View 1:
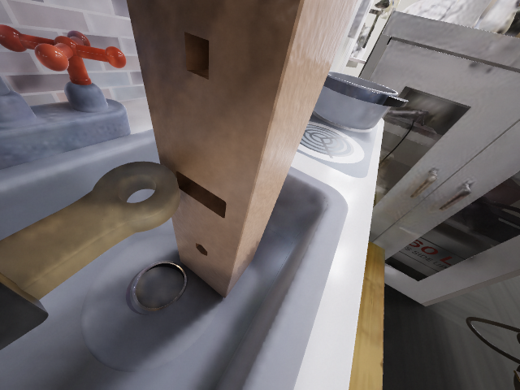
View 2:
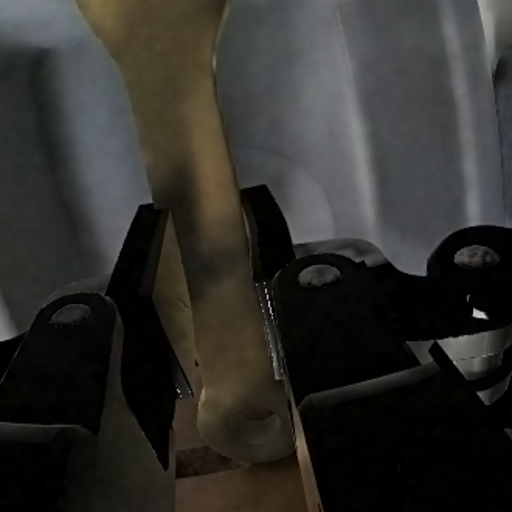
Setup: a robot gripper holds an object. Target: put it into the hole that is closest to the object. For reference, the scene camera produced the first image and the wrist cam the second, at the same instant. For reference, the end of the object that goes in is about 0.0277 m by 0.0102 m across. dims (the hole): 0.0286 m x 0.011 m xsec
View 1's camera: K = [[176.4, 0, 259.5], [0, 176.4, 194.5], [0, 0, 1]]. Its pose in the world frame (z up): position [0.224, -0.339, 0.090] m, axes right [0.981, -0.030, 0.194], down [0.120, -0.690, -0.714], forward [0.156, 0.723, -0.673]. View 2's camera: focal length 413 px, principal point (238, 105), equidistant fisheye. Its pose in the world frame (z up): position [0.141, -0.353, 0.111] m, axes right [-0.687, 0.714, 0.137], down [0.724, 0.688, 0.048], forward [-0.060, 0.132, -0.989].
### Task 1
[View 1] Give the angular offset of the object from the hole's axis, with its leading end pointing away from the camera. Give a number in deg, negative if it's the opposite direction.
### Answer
-7
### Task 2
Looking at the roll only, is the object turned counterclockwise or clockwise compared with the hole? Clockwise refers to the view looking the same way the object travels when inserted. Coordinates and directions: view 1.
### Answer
clockwise
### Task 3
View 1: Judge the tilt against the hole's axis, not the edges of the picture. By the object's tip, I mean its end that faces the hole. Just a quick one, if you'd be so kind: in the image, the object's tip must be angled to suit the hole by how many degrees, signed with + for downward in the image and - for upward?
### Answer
+4°
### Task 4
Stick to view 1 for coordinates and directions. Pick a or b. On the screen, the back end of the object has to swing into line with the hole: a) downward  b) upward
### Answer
b
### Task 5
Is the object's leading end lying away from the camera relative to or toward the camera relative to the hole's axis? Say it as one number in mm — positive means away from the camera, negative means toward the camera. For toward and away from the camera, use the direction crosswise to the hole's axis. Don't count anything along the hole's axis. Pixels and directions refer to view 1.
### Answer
7.4
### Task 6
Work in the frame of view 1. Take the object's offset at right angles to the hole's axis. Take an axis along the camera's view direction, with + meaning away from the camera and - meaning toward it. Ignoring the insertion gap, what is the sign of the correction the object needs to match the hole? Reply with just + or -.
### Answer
-
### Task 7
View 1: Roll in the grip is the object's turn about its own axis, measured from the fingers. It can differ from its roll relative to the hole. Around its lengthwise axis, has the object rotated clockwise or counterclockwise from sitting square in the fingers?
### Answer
clockwise
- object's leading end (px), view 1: (171, 175)
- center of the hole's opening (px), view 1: (200, 194)
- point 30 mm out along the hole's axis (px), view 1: (131, 241)
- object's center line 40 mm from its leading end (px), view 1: (62, 243)
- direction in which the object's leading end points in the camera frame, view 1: [0.56, -0.59, 0.58]
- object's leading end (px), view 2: (266, 451)
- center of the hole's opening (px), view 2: (211, 458)
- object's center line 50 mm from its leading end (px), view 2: (223, 292)
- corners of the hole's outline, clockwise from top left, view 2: (162, 452), (260, 434), (266, 462), (161, 480)
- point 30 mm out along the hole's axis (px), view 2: (179, 388)
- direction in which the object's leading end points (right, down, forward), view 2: [0.21, 0.98, -0.07]
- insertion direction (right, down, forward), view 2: [0.22, 0.97, 0.08]
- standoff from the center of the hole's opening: 2.1 mm
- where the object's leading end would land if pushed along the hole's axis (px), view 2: (267, 455)
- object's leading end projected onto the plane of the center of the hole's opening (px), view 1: (175, 173)
